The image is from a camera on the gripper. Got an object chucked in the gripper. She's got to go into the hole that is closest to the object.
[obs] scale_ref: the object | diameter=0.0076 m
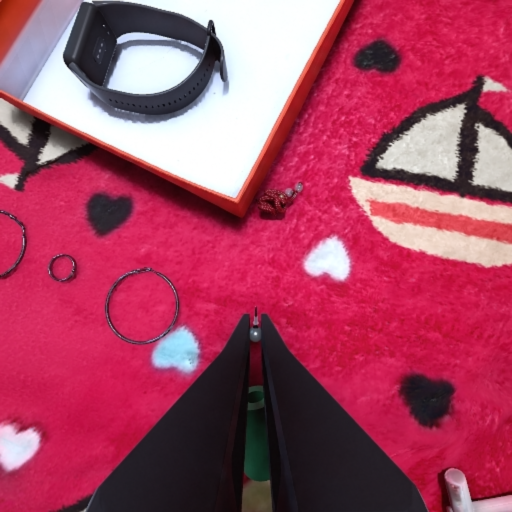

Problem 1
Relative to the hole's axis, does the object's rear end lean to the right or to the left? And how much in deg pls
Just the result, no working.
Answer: Right, 8.4°
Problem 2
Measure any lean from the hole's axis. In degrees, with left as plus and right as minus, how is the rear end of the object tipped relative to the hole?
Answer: -8.4°
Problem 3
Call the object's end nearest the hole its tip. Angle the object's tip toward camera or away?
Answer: toward
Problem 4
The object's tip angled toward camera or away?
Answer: away
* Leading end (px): (255,340)
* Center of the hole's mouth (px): (254,396)
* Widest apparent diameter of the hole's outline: 20 px
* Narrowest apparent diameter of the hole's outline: 11 px
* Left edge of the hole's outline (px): (244,398)
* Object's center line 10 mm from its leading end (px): (255,322)
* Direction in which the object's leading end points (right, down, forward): [-0.02, 0.99, 0.15]
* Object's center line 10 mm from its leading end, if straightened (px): (252,320)
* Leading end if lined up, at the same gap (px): (247,342)
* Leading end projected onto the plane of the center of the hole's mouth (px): (262,394)
